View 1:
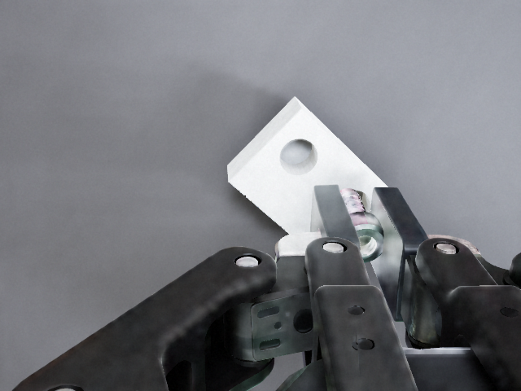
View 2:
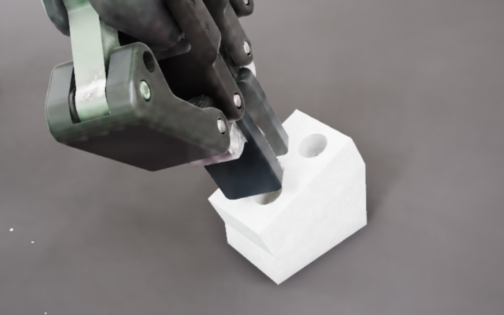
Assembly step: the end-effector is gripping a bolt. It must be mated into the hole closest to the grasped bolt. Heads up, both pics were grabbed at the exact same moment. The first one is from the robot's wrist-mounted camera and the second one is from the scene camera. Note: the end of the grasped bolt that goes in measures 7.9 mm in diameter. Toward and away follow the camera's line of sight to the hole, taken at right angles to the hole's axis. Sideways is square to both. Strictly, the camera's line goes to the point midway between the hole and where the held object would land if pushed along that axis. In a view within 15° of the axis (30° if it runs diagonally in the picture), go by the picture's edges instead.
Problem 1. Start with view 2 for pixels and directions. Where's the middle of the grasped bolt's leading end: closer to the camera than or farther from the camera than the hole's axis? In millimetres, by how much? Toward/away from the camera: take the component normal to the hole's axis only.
farther, 0.7 mm
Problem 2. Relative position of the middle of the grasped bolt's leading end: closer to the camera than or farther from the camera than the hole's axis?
farther
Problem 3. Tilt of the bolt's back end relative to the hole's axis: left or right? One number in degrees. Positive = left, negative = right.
8
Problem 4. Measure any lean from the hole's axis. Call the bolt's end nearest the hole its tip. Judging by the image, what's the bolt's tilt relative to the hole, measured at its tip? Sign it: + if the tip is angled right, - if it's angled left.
8°
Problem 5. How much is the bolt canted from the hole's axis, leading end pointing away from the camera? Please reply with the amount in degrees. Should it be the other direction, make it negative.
-5
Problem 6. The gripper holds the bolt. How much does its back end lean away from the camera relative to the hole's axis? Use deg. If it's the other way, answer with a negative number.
5
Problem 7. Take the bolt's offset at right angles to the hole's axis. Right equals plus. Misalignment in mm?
6.0 mm
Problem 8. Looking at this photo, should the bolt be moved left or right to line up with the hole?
It should be moved left.
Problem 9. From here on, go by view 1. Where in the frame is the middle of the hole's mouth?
(352, 207)
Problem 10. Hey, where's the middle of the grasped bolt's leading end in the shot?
(346, 199)
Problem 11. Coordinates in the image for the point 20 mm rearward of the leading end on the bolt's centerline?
(360, 238)
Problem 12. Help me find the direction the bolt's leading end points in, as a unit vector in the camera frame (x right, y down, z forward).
[-0.06, -0.52, 0.85]
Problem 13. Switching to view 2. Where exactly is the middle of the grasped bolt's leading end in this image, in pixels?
(275, 172)
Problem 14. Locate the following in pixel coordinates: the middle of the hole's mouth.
(267, 191)
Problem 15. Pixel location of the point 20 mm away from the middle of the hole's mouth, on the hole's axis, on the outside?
(244, 157)
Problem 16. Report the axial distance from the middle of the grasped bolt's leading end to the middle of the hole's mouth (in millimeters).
5.4 mm
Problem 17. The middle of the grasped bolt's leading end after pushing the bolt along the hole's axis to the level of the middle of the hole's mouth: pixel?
(280, 181)
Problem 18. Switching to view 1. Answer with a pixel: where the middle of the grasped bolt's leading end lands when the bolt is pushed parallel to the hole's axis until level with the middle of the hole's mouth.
(342, 192)
